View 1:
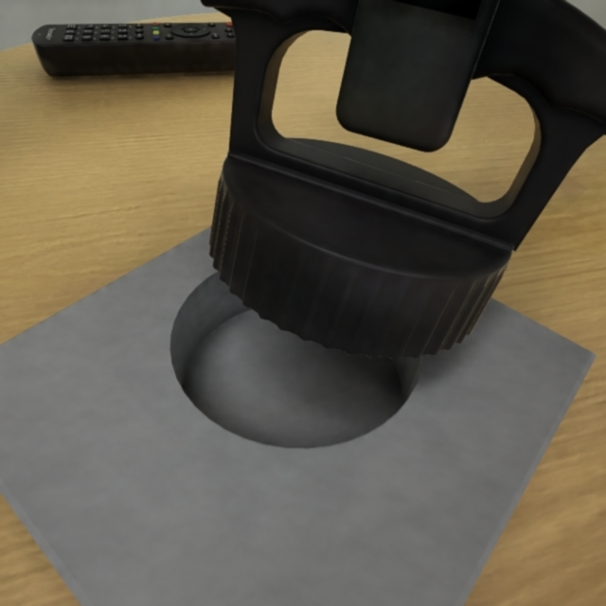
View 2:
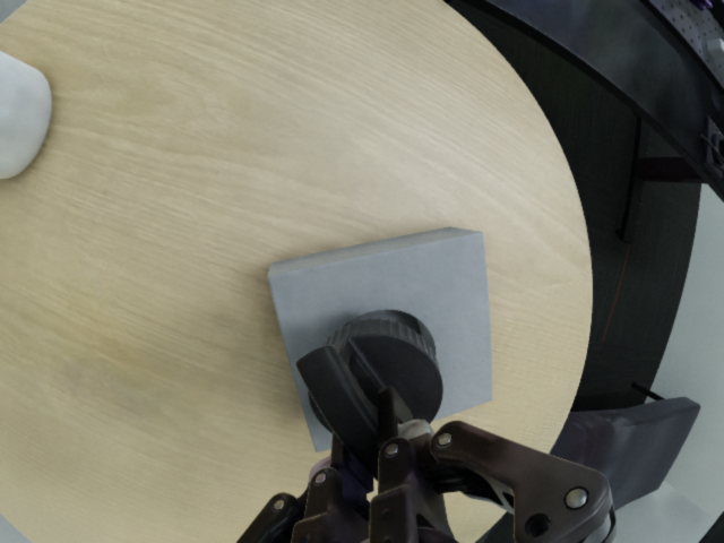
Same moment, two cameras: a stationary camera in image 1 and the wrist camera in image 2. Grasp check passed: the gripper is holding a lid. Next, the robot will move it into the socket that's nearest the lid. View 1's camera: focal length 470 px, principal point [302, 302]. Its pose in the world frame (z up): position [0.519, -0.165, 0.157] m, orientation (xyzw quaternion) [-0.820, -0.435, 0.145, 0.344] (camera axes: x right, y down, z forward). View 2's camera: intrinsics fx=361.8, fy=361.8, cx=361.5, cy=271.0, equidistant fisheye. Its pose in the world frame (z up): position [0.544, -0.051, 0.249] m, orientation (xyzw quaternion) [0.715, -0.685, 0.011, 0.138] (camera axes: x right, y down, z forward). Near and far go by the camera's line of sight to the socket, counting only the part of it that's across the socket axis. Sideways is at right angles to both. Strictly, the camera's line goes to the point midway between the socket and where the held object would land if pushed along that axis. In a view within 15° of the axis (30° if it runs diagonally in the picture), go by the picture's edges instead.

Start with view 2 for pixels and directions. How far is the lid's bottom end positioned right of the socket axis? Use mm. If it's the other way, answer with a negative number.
-6.9
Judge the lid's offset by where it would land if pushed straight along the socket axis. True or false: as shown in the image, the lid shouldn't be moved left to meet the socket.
True
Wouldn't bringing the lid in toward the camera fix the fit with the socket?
No
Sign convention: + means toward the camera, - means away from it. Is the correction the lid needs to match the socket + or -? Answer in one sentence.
The correction is -.
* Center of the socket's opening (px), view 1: [298, 332]
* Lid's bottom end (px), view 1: [345, 266]
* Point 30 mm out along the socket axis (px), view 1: [305, 252]
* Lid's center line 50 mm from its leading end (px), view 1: [417, 53]
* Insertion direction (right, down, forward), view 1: [-0.06, 0.69, 0.72]
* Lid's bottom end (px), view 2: [375, 376]
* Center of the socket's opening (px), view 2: [382, 364]
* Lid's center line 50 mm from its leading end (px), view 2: [374, 432]
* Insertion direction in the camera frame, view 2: [-0.20, -0.18, 0.96]
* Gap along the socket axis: 23.6 mm
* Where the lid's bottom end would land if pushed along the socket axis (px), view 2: [366, 359]
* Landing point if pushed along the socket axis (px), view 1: [335, 326]
